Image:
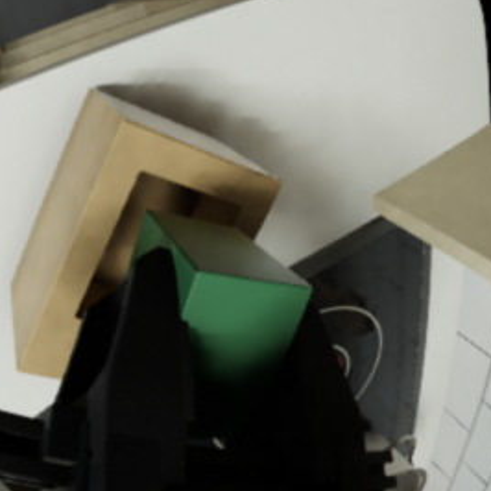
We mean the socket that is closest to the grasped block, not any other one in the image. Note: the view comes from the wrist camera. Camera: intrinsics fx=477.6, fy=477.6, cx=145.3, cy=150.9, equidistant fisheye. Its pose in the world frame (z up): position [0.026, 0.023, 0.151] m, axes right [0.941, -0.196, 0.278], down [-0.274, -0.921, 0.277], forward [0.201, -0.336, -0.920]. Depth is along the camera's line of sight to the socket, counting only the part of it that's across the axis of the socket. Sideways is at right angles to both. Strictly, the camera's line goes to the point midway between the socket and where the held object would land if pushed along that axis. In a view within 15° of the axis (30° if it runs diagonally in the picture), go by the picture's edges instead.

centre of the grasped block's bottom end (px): [170, 286]
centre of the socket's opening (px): [159, 263]
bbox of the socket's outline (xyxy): [73, 169, 243, 338]
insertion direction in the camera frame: [-0.28, -0.28, 0.92]
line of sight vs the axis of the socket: 35°
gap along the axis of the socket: 5 mm
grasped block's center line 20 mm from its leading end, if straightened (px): [199, 331]
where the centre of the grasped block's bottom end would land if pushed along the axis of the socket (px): [164, 277]

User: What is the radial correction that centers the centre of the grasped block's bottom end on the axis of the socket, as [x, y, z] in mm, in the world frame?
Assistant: [-0.7, 4.8, 0.0]

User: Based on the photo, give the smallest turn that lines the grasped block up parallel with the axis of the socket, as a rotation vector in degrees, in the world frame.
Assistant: [7, 1, 0]

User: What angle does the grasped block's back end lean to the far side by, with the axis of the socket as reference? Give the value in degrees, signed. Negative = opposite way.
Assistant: -7

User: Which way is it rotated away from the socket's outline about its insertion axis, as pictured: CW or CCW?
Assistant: CCW

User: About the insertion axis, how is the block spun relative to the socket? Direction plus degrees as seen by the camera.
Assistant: CCW 6°

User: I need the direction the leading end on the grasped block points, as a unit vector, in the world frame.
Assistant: [0.02, -0.12, -0.99]

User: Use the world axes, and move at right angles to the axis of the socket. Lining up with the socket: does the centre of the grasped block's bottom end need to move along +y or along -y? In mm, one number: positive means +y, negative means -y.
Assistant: 5

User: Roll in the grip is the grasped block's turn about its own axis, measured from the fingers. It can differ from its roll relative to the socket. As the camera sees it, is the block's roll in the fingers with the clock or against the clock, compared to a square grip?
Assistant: against the clock

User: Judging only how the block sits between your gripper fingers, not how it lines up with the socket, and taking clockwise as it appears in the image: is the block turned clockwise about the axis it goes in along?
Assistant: No

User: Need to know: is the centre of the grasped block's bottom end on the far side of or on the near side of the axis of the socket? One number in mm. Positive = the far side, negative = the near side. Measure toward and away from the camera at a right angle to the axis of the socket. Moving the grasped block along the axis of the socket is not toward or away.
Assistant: 5
